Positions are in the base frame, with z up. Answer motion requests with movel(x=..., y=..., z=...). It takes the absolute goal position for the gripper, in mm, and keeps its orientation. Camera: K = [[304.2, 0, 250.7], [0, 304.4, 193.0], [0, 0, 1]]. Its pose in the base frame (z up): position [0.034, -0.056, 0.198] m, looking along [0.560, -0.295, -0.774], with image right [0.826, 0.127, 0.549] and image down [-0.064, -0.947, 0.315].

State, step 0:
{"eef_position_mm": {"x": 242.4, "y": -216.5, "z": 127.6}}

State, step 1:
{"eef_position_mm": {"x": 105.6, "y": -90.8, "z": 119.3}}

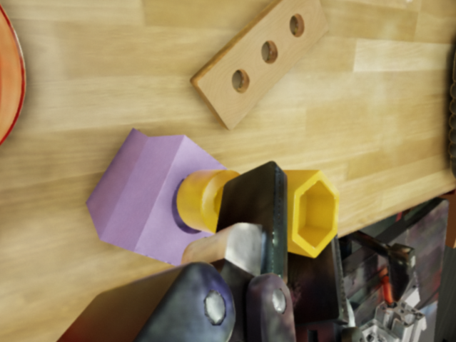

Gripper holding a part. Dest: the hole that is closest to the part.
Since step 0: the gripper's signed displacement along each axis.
{"x": -136.8, "y": 125.7, "z": -8.3}

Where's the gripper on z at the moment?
119.3 mm

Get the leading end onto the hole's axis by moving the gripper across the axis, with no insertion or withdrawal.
movel(x=107.1, y=-93.5, z=119.4)
